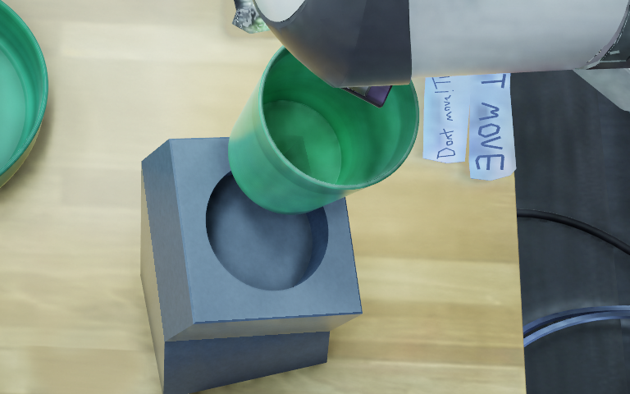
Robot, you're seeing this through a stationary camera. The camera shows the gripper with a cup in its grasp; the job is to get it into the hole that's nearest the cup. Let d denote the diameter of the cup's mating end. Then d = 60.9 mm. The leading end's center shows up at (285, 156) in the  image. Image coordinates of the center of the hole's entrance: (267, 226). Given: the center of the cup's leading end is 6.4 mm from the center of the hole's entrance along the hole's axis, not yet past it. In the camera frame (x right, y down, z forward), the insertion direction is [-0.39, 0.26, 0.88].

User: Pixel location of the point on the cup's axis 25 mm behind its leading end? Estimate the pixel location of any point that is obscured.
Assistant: (301, 142)
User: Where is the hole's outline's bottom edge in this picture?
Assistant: (267, 290)
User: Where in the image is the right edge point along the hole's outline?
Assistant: (328, 232)
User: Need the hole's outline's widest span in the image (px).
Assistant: 133
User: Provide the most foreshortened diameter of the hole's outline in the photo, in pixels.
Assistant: 118
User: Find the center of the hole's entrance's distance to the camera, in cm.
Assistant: 117.9 cm
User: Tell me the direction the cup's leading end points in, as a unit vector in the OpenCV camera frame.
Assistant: [-0.29, 0.24, 0.93]
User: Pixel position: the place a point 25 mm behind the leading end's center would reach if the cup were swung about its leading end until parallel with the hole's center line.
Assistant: (306, 141)
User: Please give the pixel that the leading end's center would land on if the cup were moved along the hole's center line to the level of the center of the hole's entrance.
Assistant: (280, 160)
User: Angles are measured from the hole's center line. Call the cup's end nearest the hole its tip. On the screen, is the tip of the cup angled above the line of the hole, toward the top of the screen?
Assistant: Yes
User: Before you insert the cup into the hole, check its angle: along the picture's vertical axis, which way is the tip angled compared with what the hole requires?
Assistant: Up
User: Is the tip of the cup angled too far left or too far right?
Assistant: Too far right
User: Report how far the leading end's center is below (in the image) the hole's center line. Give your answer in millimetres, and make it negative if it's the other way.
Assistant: -32.9
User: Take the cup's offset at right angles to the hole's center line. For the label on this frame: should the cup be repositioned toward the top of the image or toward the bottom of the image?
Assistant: Bottom
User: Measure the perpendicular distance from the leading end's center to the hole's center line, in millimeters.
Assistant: 33.5
